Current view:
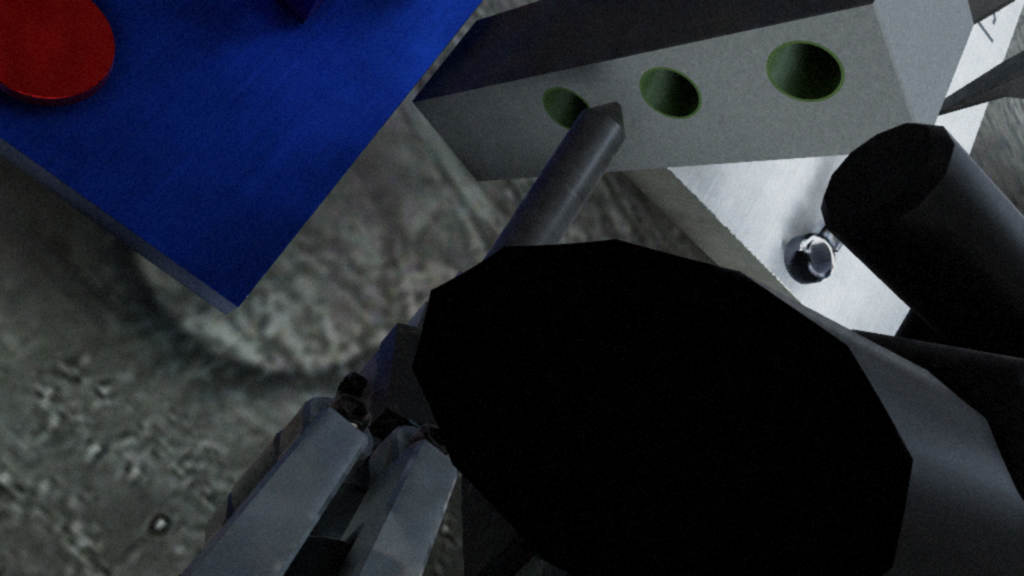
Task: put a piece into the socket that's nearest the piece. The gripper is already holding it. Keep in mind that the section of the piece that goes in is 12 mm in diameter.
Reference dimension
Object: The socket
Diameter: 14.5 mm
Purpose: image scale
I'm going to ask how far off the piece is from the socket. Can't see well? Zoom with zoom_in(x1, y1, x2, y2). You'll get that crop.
zoom_in(480, 10, 780, 310)
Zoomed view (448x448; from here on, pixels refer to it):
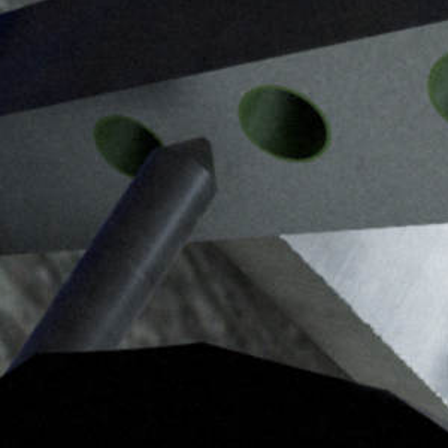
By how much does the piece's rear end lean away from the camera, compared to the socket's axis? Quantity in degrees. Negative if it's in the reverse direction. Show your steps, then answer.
If it were straight, the piece would be seen about 51° from end-on
It's seen about 64° from end-on
Its rear end leans 64 - 51 = 13° further from the camera, so its leading end points nearer to the camera
=> +13
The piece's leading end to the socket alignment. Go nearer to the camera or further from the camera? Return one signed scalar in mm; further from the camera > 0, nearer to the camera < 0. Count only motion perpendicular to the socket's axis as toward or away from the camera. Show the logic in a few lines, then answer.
Leading end at [205, 140], socket at [283, 125]
Gap along the axis ≈ 13.0 mm
Pushed straight in, it lands at [240, 85]
Its miss has a component of 11.5 px nearer to the camera
Scale that way ≈ 4.37 px/mm
Offset = 11.5 / 4.37 = 2.6 mm
=> +2.6
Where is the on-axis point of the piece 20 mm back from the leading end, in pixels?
[137, 244]
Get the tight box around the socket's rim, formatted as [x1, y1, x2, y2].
[242, 88, 326, 159]
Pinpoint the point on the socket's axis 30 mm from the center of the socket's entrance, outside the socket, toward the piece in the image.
[202, 260]
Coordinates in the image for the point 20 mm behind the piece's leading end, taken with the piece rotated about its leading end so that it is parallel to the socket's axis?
[145, 233]
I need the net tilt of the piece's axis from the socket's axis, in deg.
13
